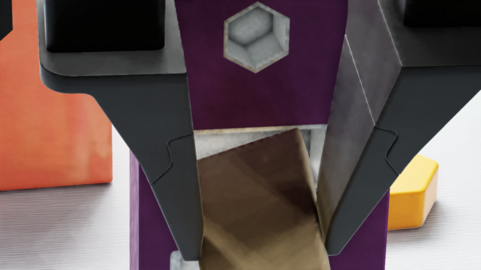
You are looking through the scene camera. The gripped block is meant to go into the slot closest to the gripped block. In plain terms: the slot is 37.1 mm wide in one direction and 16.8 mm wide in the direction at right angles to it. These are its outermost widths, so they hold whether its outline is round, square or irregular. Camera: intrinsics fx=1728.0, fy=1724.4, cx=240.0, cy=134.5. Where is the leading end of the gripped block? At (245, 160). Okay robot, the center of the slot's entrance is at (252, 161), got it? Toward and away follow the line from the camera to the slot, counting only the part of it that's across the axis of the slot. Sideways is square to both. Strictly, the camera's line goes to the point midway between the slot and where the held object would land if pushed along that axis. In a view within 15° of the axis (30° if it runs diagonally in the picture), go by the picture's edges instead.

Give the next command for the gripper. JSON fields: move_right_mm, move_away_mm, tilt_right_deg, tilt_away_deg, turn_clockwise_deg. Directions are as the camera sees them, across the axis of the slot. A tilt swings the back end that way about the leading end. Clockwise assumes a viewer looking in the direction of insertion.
{"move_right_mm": 1.6, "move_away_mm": 3.5, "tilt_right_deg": 6, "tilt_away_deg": -11, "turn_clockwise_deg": 20}
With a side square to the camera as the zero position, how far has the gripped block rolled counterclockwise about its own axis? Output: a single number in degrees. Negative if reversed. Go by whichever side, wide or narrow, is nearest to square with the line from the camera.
+4
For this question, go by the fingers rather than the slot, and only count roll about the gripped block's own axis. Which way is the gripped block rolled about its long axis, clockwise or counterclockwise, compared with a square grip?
Counterclockwise
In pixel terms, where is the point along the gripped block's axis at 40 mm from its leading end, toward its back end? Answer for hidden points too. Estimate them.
(271, 261)
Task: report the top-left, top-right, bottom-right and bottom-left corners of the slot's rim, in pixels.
(181, 134), (325, 128), (322, 187), (180, 195)
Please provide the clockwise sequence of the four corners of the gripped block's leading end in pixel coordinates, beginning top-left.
(180, 163), (298, 125), (309, 157), (193, 195)
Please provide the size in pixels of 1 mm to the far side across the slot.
3.5
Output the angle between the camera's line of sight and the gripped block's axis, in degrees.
38°
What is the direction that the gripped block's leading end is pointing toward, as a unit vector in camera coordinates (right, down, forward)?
[-0.15, -0.58, 0.80]
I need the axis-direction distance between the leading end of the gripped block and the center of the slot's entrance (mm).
4.7 mm
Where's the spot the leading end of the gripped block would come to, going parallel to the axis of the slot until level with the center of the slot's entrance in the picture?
(242, 153)
